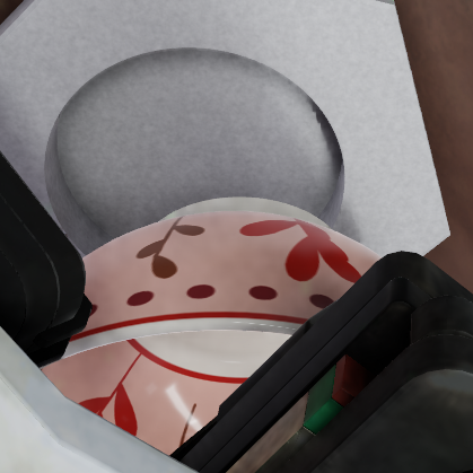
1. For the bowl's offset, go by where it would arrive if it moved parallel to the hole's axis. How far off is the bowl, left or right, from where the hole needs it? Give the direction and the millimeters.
15.1 mm right
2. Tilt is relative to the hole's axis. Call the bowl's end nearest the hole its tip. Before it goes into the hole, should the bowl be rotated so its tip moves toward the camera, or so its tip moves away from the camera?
It should be rotated so its tip moves away from the camera.
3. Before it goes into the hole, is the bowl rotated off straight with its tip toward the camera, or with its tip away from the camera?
It's rotated with its tip toward the camera.
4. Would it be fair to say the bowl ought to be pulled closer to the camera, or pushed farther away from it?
pulled
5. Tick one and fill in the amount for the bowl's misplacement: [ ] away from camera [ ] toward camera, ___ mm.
Away from camera, 15.4 mm
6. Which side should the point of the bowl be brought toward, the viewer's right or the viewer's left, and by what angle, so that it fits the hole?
The viewer's right, 1.5°
